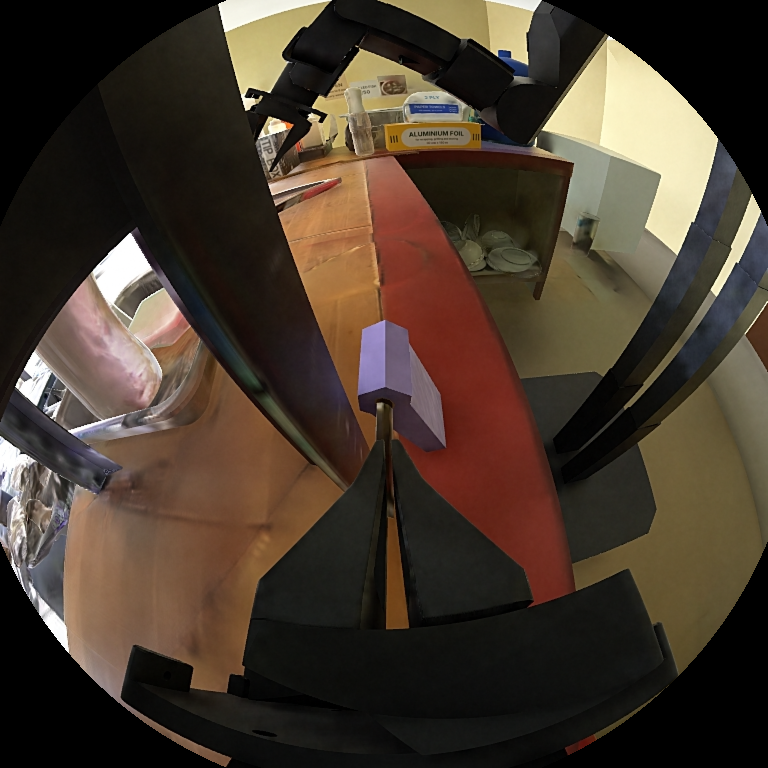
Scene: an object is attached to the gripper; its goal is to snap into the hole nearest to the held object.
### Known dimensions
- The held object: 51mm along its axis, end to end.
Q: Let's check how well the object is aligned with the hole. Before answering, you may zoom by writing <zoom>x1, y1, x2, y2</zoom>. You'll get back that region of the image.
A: <zoom>330, 360, 430, 460</zoom>
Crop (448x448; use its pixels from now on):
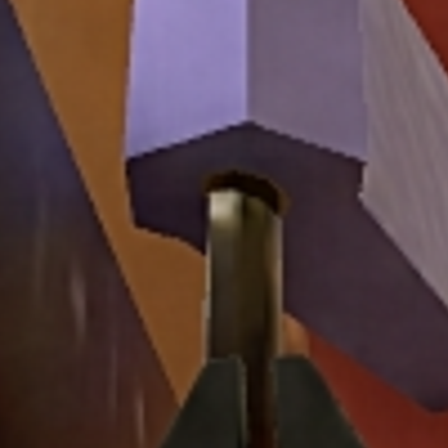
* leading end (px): (244, 208)
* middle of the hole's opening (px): (245, 195)
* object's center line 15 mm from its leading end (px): (243, 340)
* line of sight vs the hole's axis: 59.2 degrees
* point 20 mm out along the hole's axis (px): (244, 372)
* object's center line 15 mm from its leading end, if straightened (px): (243, 342)
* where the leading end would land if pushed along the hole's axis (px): (244, 185)

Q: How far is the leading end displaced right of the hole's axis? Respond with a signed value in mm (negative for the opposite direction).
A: -0.1

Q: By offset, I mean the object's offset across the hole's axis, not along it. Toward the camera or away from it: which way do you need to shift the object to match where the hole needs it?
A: Away

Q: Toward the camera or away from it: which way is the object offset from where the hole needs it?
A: Toward
